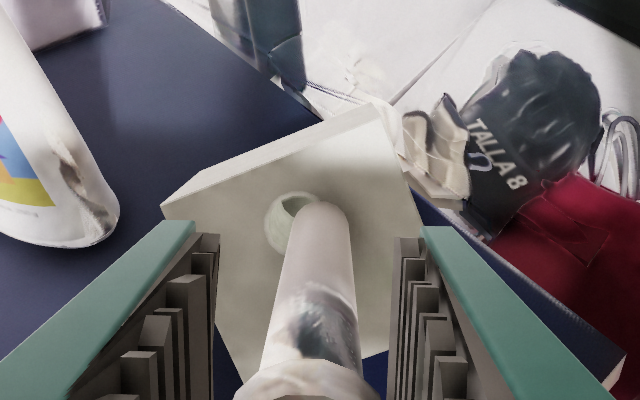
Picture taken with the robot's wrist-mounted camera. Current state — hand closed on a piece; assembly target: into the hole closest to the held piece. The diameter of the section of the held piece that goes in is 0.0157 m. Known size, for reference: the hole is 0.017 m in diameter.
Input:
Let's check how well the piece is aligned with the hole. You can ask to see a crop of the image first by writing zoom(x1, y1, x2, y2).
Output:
zoom(250, 130, 430, 310)
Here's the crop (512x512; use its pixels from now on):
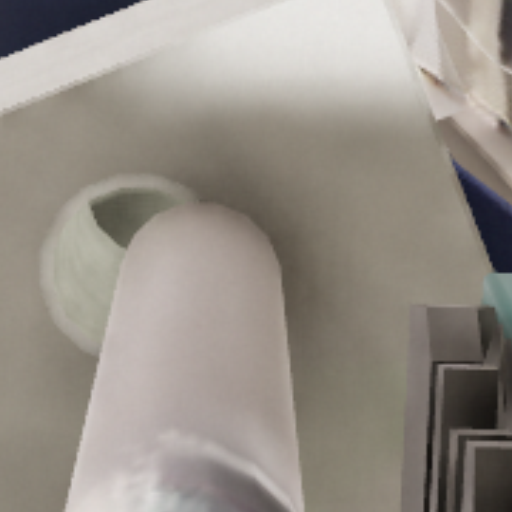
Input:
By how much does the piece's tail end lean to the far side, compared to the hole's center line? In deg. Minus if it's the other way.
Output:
0
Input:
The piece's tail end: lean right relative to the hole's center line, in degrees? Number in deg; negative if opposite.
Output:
+1
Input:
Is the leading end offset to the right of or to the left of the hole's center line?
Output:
right
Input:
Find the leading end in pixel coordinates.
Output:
(200, 280)
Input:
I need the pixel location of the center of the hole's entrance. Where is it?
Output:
(137, 271)
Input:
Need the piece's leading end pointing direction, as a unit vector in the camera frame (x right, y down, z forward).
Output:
[0.02, -0.23, 0.97]
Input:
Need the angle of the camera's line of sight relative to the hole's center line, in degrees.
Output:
16
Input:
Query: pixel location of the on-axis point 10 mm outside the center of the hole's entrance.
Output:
(131, 299)
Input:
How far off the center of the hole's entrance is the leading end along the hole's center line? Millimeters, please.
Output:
1.4 mm
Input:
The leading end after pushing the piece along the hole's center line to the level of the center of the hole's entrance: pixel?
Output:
(200, 276)
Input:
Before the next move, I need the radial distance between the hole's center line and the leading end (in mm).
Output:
6.3
